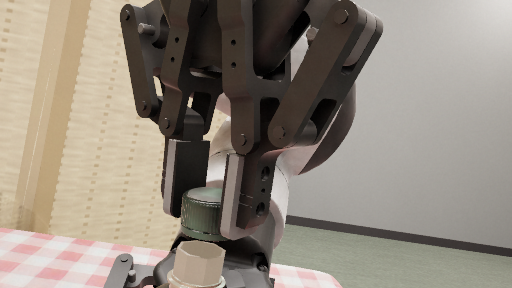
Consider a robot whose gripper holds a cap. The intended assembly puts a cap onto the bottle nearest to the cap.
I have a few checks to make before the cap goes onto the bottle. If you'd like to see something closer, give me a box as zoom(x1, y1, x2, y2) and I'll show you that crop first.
zoom(140, 158, 270, 288)
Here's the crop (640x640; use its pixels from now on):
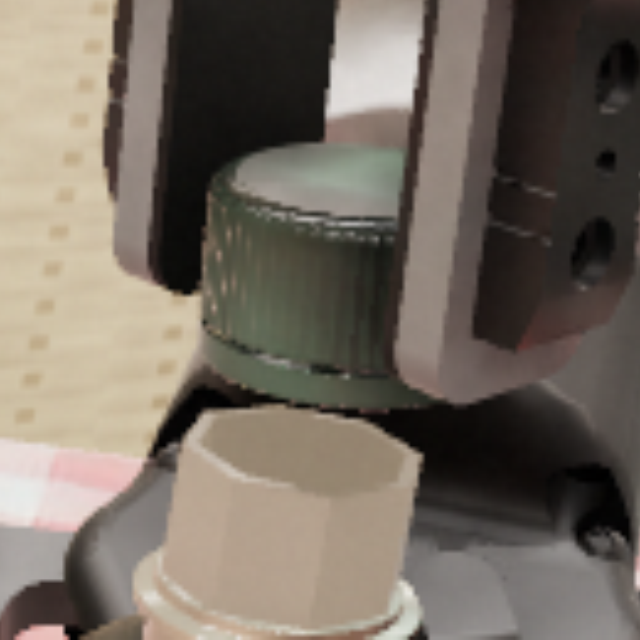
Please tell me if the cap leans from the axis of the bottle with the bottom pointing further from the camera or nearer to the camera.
further
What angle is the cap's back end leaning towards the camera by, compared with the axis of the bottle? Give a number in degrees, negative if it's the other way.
+3.0
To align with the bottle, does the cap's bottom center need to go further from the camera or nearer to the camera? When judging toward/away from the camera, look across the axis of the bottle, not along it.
further
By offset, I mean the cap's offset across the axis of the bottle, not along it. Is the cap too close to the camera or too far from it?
Too close
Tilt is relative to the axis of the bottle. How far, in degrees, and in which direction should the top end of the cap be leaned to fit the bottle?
4.5° to the right
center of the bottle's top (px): (303, 448)
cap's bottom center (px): (350, 351)
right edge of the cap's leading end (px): (501, 364)
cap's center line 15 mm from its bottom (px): (363, 204)
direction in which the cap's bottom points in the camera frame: [-0.10, 0.98, 0.16]
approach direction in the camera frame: [-0.18, 0.98, 0.10]
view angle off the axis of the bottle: 69.9°
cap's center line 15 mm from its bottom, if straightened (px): (376, 203)
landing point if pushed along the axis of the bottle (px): (331, 465)
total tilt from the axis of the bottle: 5.4°
